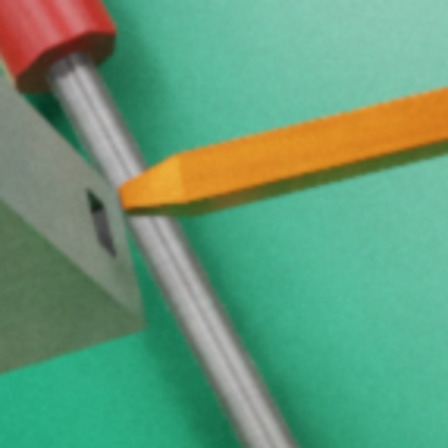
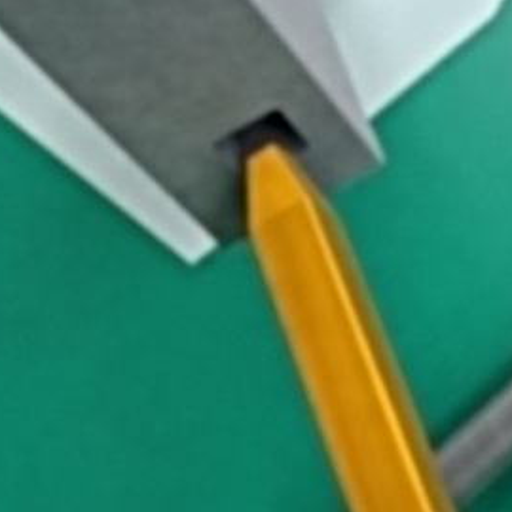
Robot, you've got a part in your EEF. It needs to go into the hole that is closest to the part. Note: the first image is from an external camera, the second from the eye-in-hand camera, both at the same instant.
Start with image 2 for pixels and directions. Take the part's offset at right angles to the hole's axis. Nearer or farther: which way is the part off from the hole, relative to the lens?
Nearer
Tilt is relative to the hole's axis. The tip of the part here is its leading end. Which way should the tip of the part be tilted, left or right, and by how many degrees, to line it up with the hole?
Right, 2 degrees
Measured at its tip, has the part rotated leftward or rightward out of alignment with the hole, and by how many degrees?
Leftward, 2°
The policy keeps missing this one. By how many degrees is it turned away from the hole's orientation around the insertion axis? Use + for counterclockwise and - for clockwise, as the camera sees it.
5°
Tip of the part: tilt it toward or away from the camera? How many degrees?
Away, 8°
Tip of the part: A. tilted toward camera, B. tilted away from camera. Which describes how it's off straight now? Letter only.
A
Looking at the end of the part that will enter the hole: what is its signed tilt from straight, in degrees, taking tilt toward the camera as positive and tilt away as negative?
8°
